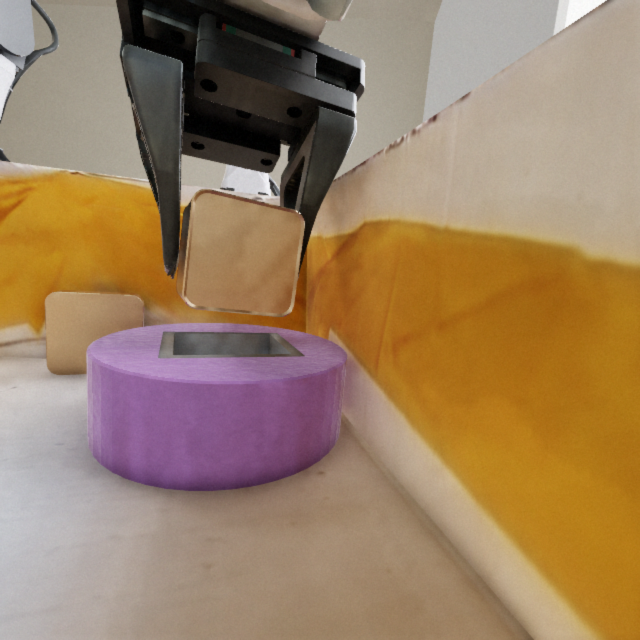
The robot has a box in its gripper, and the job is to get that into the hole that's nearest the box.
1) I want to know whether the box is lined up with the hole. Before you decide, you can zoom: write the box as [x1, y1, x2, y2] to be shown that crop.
[80, 180, 310, 410]
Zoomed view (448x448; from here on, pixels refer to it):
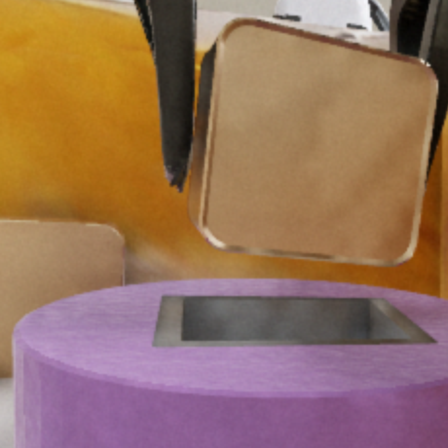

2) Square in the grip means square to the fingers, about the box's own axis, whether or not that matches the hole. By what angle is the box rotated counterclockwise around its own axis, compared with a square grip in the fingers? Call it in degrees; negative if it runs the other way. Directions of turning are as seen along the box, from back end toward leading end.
4

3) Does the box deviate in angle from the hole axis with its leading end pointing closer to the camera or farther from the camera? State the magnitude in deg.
closer, 1 degree

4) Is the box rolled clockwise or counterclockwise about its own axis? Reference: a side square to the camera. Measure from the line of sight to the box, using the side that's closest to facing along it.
counterclockwise

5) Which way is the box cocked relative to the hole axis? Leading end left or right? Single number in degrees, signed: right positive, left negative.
-4

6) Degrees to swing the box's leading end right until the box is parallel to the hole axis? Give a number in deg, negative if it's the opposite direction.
4

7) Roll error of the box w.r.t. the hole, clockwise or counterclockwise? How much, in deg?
counterclockwise, 3 degrees

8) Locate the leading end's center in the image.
(294, 250)

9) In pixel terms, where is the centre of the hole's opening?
(291, 317)

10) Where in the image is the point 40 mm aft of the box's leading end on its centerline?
(314, 79)

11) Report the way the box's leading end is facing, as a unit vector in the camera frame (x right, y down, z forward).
[-0.14, 0.98, 0.11]

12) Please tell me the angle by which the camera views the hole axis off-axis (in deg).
77 degrees

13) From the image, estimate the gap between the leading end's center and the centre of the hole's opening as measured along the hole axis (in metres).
0.0153 m

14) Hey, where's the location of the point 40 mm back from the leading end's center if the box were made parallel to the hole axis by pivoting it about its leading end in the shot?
(303, 77)
